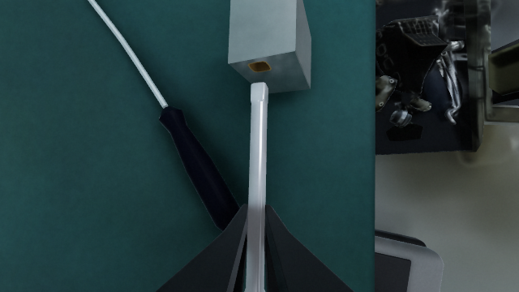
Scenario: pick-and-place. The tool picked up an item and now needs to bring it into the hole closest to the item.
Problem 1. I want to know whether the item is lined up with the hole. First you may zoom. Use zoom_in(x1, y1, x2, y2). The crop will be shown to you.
zoom_in(190, 50, 290, 150)
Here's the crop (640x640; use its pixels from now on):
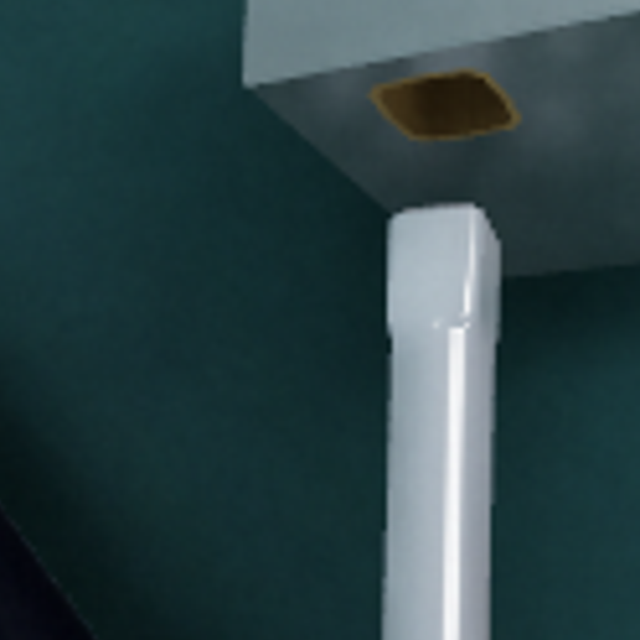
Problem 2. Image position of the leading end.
(445, 222)
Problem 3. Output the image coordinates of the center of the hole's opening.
(446, 107)
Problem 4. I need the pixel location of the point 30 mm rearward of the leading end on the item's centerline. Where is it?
(438, 520)
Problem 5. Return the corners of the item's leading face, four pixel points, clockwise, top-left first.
(386, 205), (480, 195), (502, 238), (414, 247)
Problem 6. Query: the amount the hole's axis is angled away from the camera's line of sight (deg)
64 degrees
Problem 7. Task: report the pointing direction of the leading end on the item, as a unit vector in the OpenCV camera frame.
[0.02, -0.99, 0.13]
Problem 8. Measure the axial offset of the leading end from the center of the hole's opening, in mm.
7.6 mm
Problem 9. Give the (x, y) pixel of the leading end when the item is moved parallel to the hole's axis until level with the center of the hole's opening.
(448, 147)
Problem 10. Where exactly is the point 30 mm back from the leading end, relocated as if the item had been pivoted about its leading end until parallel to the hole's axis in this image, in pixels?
(436, 524)
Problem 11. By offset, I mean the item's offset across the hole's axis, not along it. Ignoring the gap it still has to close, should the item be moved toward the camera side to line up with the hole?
Yes
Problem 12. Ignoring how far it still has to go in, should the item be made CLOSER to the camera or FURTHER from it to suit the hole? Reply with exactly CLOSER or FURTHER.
CLOSER
